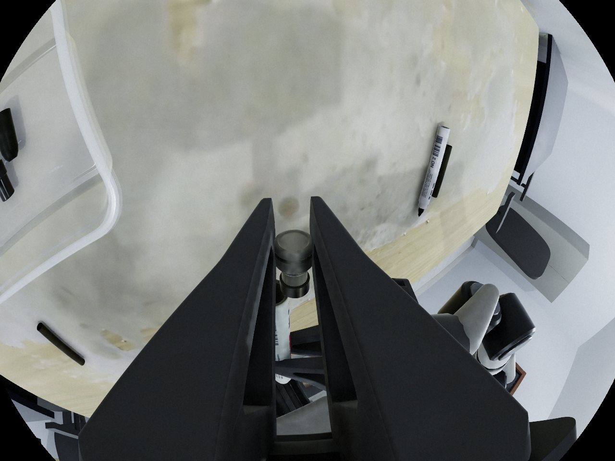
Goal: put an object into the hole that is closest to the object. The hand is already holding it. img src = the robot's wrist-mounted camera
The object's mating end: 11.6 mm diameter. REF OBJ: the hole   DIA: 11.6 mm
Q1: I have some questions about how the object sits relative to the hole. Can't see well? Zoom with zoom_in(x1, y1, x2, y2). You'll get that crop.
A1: zoom_in(190, 200, 320, 330)
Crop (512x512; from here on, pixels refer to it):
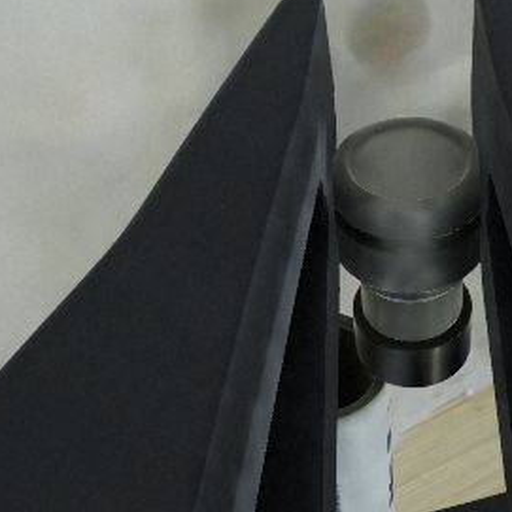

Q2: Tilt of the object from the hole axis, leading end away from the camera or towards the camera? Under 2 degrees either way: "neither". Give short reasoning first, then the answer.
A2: If it were straight, the object would be seen about 38° from end-on
It's seen about 39° from end-on
Its tail end leans 39 - 38 = 1° away from the camera, so its leading end points towards the camera
So: neither

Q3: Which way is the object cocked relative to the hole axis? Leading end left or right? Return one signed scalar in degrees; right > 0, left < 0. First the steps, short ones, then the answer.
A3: Leading end at (413, 344)
20 mm back along its center line: (409, 198)
If it were straight, that would be at (414, 200)
The difference has a component of 5.3 px left
At about 11.57 px/mm, that's 5.3 / 11.57 = 0.5 mm
Its tail end leans asin(0.5 / 20) = 1° that way, so its leading end points right
So: 1

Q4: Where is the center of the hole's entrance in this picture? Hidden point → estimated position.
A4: (319, 363)

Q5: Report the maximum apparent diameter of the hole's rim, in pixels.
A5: 116

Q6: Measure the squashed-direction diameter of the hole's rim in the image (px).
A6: 92

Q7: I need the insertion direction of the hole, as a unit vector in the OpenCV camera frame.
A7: [-0.04, 0.79, 0.61]

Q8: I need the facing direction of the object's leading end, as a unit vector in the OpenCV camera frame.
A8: [-0.02, 0.79, 0.61]

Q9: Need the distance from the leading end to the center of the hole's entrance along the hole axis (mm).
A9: 2.8

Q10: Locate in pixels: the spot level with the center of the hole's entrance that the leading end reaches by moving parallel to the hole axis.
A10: (413, 361)

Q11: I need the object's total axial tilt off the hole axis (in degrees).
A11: 1

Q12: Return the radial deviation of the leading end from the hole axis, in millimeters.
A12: 9.7
